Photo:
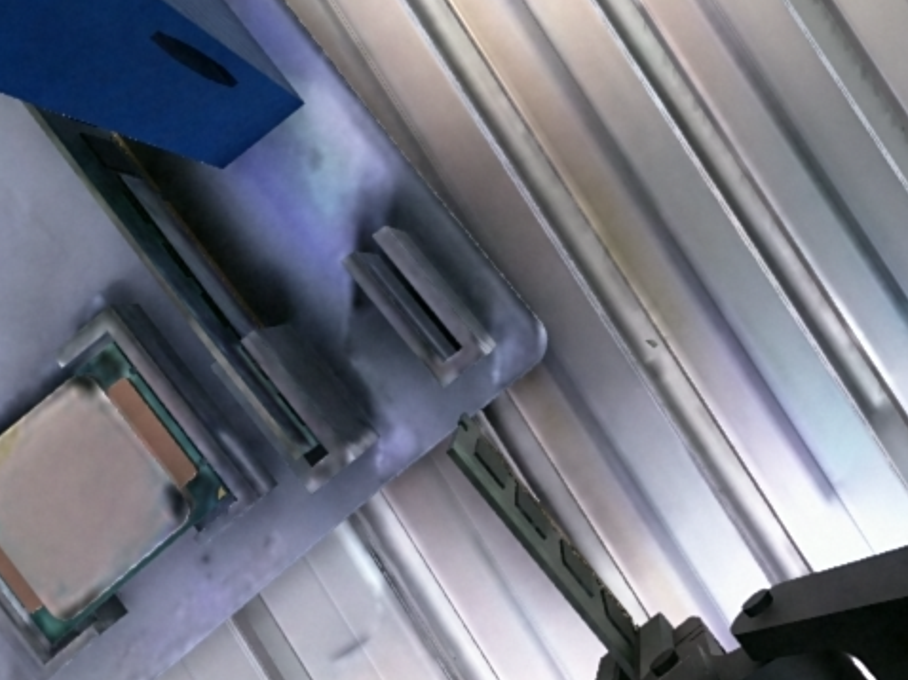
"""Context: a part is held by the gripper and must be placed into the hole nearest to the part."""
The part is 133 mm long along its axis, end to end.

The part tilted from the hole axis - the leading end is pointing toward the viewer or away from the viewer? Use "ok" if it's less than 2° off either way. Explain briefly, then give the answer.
If it were straight, the part would be seen about 94° from end-on
It's seen about 98° from end-on
Its back end leans 98 - 94 = 4° away from the viewer, so its leading end points toward the viewer
Answer: Toward
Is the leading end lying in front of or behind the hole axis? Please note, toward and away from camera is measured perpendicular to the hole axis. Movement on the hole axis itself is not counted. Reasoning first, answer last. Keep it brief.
Leading end at (456, 429), hole at (199, 62)
Gap along the axis ≈ 82.5 mm
Pushed straight in, it lands at (211, 115)
Its miss has a component of 50.4 px away from the viewer
Scale that way ≈ 2.46 px/mm
Offset = 50.4 / 2.46 = 20.5 mm
Answer: Behind
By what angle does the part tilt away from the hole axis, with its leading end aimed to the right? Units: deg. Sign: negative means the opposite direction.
-1
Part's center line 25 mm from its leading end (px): (533, 524)
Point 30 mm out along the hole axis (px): (300, 192)
